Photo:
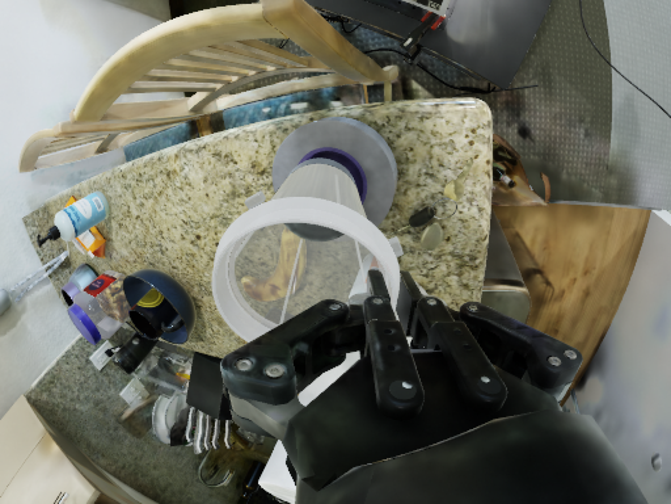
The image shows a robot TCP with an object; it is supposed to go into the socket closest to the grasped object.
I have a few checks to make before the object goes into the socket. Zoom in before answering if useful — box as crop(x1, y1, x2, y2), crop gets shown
crop(90, 120, 400, 430)
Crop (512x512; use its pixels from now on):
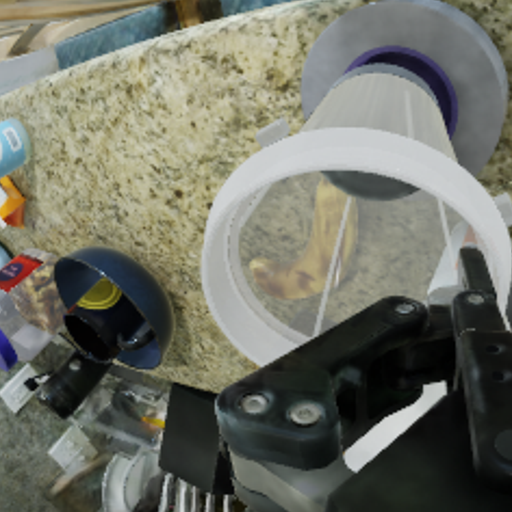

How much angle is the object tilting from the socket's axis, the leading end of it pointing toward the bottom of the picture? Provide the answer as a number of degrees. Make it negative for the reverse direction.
-1

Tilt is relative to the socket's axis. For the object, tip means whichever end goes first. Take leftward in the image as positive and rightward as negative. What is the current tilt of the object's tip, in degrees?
16°

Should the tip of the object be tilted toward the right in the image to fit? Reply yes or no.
yes
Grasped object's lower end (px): (380, 120)
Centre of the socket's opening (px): (395, 107)
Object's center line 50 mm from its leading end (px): (375, 155)
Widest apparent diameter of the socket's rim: 113 px
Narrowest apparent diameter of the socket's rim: 102 px
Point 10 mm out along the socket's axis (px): (391, 112)
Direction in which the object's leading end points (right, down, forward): [0.01, -0.53, 0.85]
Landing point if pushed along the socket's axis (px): (398, 102)
